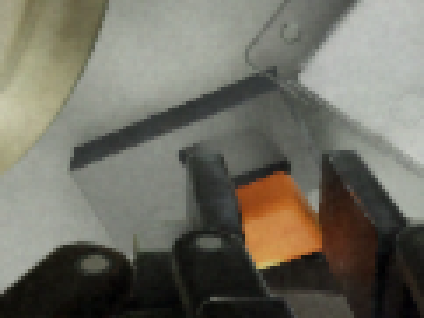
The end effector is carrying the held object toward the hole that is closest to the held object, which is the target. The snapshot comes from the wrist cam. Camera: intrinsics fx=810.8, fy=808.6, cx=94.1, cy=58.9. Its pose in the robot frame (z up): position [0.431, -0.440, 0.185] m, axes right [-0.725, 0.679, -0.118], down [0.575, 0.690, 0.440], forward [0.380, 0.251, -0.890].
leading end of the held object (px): x=260, y=207
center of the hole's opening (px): x=234, y=162
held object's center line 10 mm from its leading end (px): x=264, y=235
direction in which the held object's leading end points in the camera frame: [0.09, -0.45, 0.89]
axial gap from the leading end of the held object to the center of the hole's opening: 19.9 mm
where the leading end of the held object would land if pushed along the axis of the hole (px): x=255, y=159
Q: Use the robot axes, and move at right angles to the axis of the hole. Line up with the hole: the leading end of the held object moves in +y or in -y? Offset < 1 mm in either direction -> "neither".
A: -y
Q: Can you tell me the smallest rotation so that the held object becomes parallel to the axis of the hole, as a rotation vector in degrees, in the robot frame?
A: [2, 1, 0]
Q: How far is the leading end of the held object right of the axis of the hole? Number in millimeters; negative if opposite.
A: 5.2
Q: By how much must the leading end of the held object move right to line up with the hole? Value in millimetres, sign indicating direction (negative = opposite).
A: -5.2
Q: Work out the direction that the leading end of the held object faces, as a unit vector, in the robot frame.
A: [0.01, -0.03, -1.00]
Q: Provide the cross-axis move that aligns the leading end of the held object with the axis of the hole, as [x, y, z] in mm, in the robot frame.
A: [4.6, -2.5, 0.0]
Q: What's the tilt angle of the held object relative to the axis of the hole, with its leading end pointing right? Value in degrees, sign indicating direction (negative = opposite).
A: -1.7
